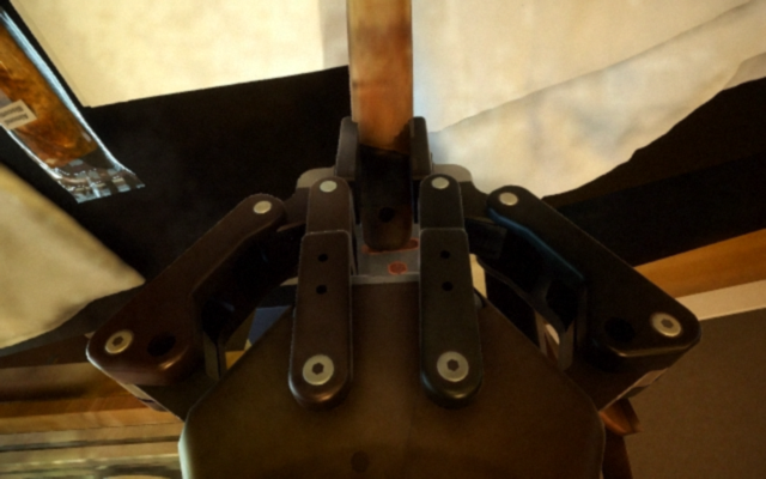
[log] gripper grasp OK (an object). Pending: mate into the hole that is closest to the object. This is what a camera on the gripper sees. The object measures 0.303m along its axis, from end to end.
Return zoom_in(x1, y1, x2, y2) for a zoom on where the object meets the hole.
zoom_in(320, 70, 530, 280)
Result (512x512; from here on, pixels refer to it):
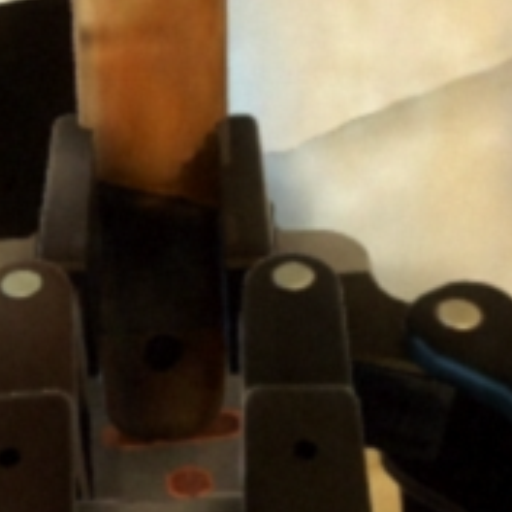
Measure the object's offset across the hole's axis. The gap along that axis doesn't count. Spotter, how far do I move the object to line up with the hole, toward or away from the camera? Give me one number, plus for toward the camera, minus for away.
-2.2 mm
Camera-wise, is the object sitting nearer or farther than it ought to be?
nearer
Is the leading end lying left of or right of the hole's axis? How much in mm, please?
left, 2.5 mm
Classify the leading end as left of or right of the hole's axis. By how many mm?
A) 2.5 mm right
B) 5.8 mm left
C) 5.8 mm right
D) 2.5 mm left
D
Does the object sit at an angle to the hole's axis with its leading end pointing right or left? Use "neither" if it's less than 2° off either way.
neither
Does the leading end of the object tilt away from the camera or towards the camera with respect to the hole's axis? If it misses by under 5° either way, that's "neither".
neither
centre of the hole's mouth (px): [178, 427]
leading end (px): [165, 430]
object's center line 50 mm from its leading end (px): [154, 189]
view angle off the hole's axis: 49°
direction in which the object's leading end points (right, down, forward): [0.04, 0.78, 0.62]
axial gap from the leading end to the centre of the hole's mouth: 1.4 mm
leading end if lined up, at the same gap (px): [177, 422]
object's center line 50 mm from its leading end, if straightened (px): [154, 192]
